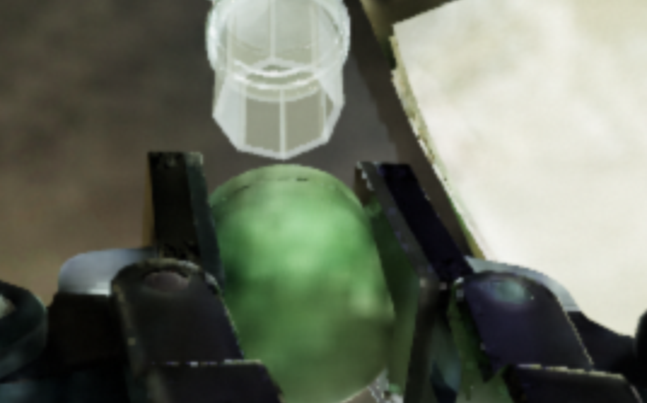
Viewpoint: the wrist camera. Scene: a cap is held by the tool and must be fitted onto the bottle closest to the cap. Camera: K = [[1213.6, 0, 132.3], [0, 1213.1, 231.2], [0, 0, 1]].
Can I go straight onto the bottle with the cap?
No. Swing the cap's tail end 6.2° left and 6.1° to the far side, pivoting on its leading end. Then guide it straight on.
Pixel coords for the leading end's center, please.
(278, 238)
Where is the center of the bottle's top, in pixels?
(277, 110)
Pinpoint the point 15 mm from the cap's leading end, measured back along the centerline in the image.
(291, 307)
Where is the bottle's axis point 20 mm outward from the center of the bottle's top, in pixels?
(278, 192)
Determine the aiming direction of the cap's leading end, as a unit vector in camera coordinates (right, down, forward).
[-0.02, -0.60, 0.80]
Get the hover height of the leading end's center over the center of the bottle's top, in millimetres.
31
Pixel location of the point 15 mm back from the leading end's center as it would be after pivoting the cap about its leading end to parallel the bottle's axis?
(278, 316)
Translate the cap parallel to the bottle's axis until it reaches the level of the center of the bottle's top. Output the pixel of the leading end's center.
(277, 102)
